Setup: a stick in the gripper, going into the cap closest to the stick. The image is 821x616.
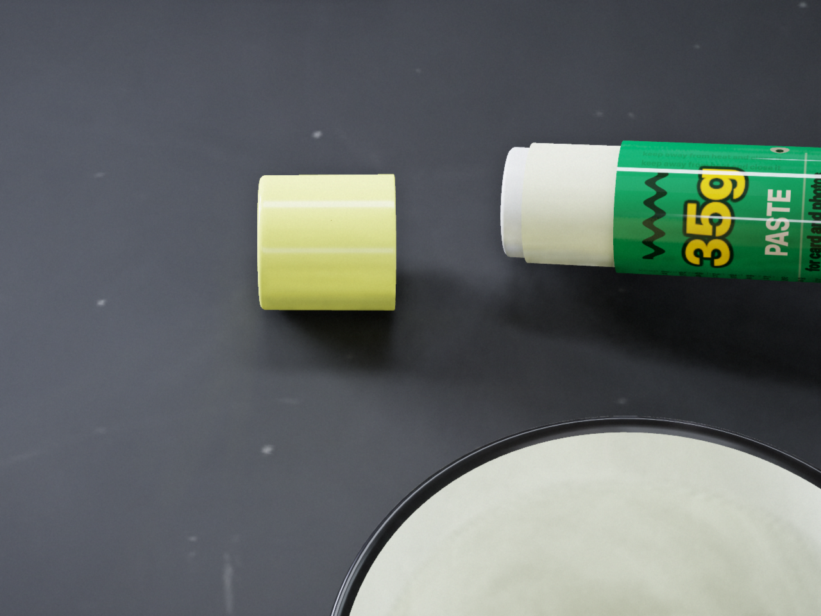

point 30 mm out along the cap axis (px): (529, 242)
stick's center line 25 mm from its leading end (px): (619, 206)
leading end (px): (508, 202)
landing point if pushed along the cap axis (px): (393, 202)
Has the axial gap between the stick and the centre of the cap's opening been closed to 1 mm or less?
no
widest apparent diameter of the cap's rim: 123 px
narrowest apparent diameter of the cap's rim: 3 px
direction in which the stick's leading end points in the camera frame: [-0.98, -0.05, 0.20]
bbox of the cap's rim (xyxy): [393, 180, 395, 303]
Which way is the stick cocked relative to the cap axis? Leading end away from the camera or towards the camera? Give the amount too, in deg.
13.7° away
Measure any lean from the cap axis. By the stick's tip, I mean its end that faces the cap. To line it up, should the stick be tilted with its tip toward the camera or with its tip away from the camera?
Tilt it 13.7° with its tip toward the camera.
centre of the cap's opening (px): (394, 242)
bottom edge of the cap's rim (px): (394, 304)
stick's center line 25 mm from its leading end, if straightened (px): (619, 201)
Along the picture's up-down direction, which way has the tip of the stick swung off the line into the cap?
Upward
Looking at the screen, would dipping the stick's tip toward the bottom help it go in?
Yes
